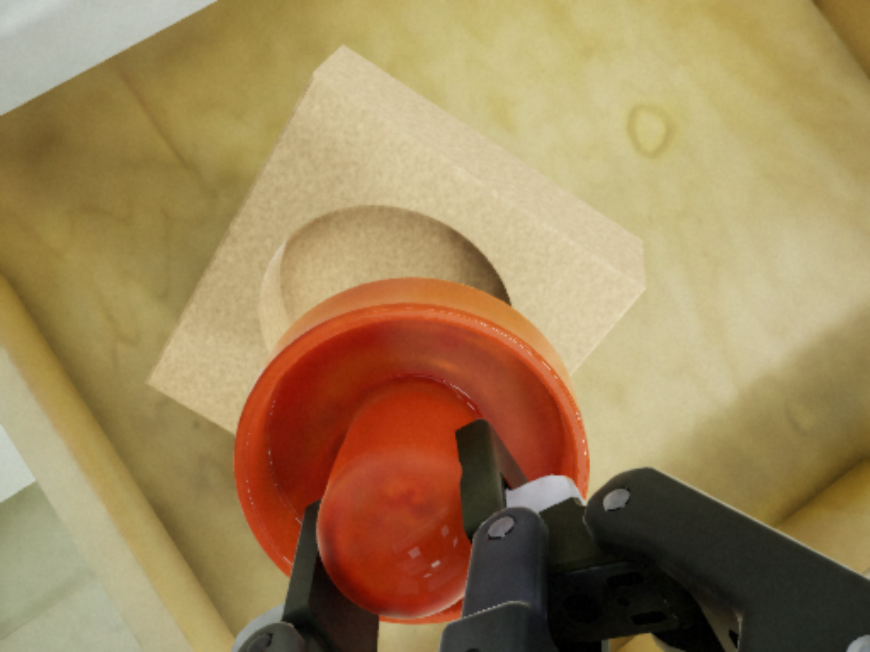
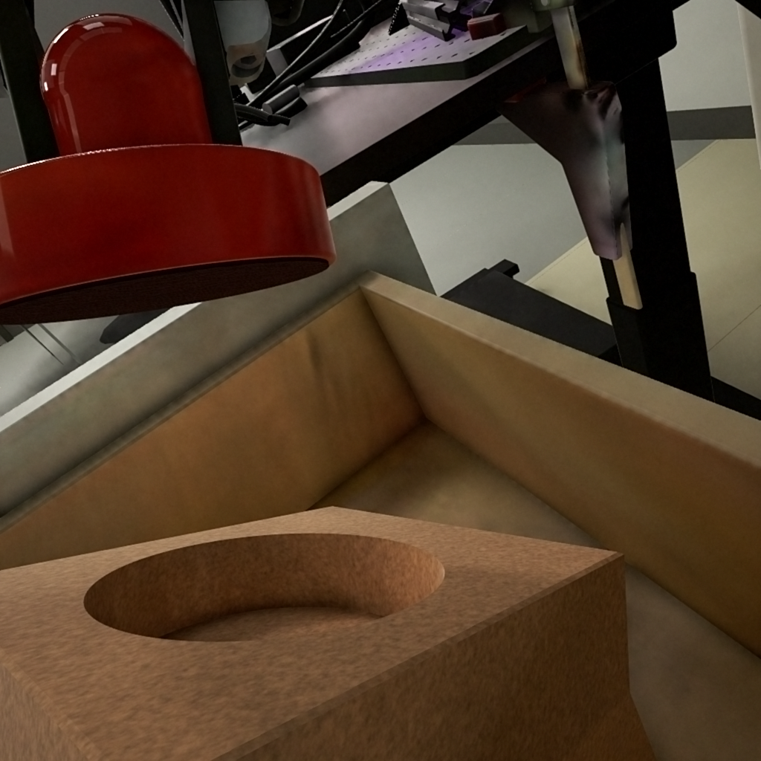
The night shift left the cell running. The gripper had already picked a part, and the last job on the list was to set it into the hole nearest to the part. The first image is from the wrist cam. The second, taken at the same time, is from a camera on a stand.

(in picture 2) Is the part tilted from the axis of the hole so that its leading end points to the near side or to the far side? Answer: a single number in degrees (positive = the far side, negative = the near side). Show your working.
If it were straight, the part would be seen about 101° from end-on
It's seen about 95° from end-on
Its tail end leans 101 - 95 = 6° to the near side, so its leading end points to the far side
=> +6
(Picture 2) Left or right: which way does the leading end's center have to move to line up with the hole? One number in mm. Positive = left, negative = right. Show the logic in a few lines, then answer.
Leading end at (171, 294), hole at (274, 571)
Gap along the axis ≈ 62.0 mm
Pushed straight in, it lands at (174, 578)
Its miss has a component of 100.1 px left
Scale that way ≈ 4.73 px/mm
Offset = 100.1 / 4.73 = 21.2 mm
=> -21.2
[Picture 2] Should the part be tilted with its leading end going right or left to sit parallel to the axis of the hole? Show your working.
Leading end at (171, 294)
50 mm back along its center line: (118, 60)
If it were straight, that would be at (169, 73)
The difference has a component of 48.7 px left
At about 4.95 px/mm, that's 48.7 / 4.95 = 9.8 mm
Its tail end leans asin(9.8 / 50) = 11° that way, so its leading end points right
=> Left
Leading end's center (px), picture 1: (414, 433)
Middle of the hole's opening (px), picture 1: (385, 327)
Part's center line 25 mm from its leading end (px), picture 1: (409, 486)
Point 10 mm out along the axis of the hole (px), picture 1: (377, 344)
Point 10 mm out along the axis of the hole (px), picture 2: (273, 526)
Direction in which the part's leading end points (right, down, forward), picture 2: [0.19, 0.98, 0.11]
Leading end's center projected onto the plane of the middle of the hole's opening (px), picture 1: (452, 307)
